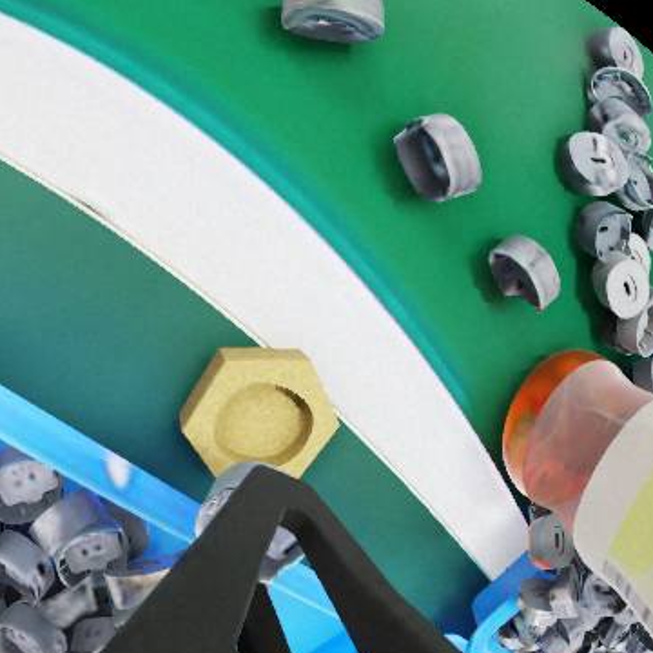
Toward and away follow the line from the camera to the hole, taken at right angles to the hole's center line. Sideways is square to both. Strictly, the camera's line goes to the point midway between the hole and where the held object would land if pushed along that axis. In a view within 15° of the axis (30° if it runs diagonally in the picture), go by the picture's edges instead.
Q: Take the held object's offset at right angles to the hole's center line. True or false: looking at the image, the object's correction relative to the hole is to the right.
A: True

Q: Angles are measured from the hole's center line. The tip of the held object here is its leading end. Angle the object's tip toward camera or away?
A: toward

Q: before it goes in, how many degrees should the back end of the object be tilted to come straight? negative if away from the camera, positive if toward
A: -14°

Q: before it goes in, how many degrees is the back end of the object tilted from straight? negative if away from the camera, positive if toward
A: +14°

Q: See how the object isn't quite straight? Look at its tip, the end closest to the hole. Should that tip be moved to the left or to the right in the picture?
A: Left

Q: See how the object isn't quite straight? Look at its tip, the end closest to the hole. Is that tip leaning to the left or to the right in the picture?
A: Right

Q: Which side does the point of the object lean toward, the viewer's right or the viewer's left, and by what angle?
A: The viewer's right, 19°
